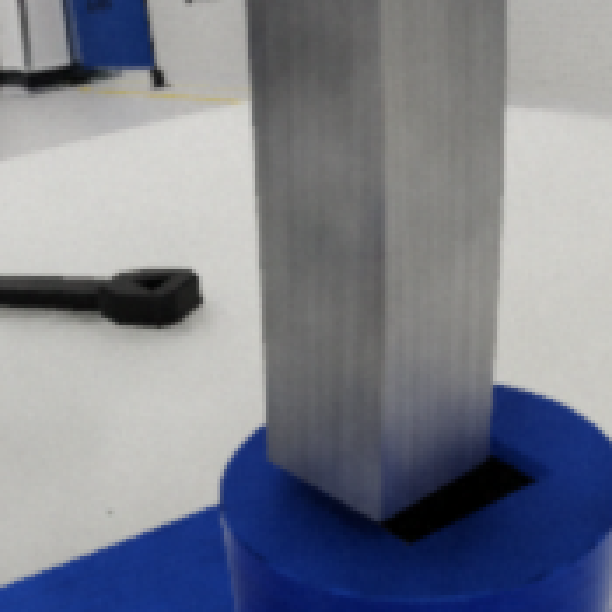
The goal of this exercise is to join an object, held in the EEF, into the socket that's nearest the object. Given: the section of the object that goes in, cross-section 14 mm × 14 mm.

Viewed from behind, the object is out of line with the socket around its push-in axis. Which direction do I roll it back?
Clockwise

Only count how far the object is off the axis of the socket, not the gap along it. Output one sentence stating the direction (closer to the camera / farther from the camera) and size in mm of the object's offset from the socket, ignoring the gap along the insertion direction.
The object is 0.9 mm closer to the camera.

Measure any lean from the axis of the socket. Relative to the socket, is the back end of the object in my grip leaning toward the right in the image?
Yes

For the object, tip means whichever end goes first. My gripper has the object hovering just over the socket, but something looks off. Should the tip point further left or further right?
Further right.

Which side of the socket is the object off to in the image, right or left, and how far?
Left, 3.9 mm

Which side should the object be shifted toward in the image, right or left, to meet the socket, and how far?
Right, 3.9 mm
